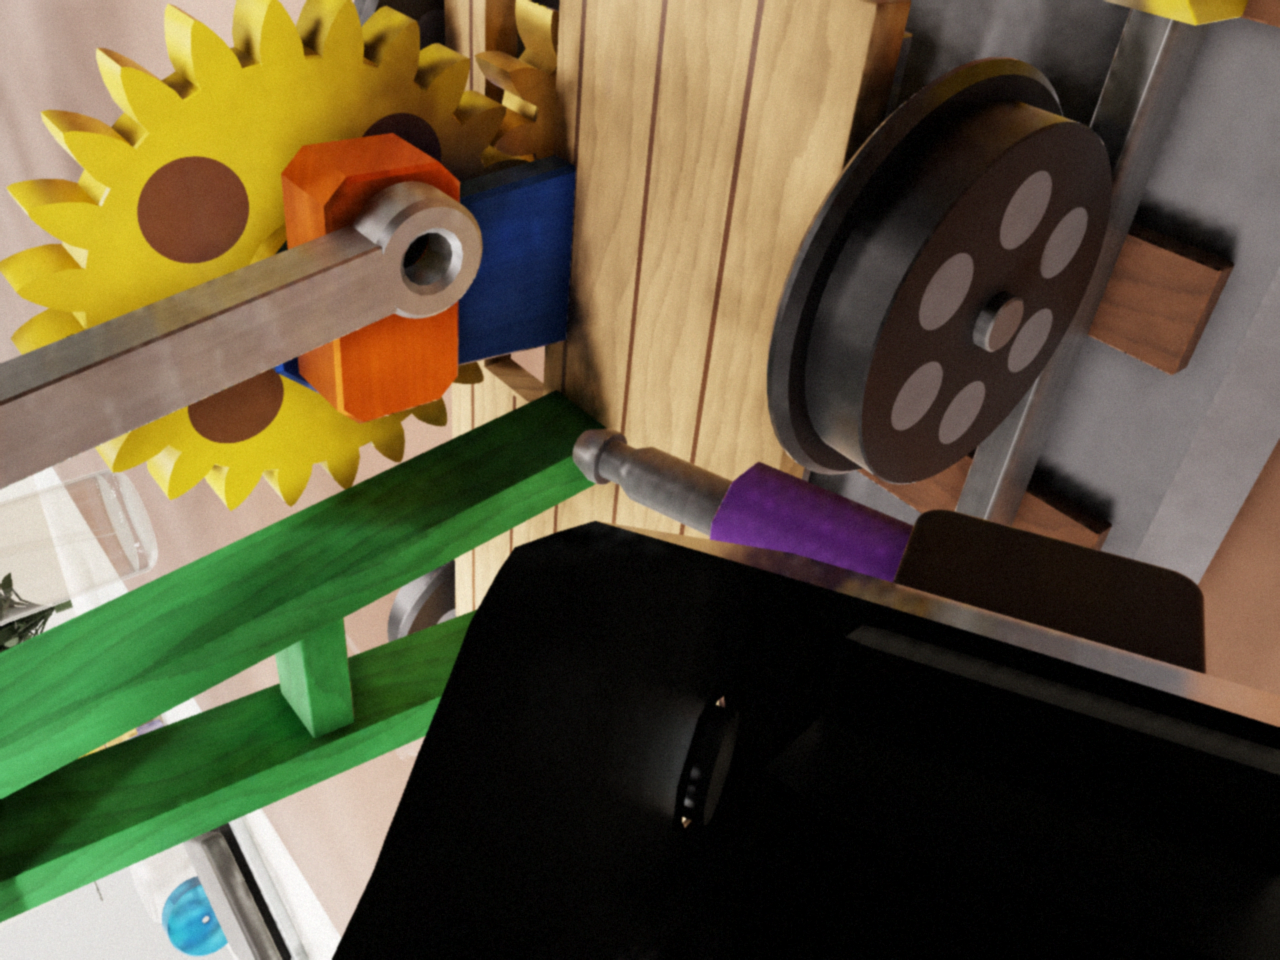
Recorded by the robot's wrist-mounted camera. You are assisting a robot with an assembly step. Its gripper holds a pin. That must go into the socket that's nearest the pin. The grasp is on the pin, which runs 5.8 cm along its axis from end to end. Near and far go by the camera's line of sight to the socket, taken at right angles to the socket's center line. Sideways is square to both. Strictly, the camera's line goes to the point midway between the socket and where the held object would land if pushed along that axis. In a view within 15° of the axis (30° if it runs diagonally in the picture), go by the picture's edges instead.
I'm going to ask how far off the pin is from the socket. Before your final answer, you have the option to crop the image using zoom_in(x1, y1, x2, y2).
zoom_in(260, 100, 900, 740)
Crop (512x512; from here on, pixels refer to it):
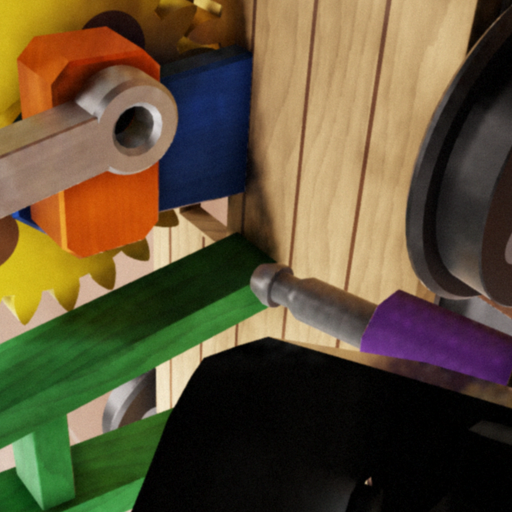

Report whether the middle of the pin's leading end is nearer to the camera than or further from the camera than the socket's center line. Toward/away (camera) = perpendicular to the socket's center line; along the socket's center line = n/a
further

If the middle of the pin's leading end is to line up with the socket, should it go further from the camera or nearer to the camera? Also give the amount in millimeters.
nearer, 8 mm

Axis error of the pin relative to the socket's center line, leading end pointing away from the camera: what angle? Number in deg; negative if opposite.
-6

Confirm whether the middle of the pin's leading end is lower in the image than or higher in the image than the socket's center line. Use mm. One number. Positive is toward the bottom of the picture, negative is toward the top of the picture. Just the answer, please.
+6

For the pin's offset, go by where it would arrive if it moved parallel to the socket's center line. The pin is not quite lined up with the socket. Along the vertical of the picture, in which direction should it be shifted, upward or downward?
Upward

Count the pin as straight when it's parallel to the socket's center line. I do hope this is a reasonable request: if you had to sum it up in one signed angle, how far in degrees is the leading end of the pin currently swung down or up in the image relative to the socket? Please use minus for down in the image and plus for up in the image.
-11°
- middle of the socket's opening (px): [137, 129]
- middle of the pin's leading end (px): [259, 277]
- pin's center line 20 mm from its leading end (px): [384, 334]
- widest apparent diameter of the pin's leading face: 39 px
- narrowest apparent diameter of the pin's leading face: 20 px
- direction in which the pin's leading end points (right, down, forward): [-0.80, -0.36, 0.47]
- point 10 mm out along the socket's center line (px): [176, 157]
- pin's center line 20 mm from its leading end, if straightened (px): [361, 356]
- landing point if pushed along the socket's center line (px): [145, 189]
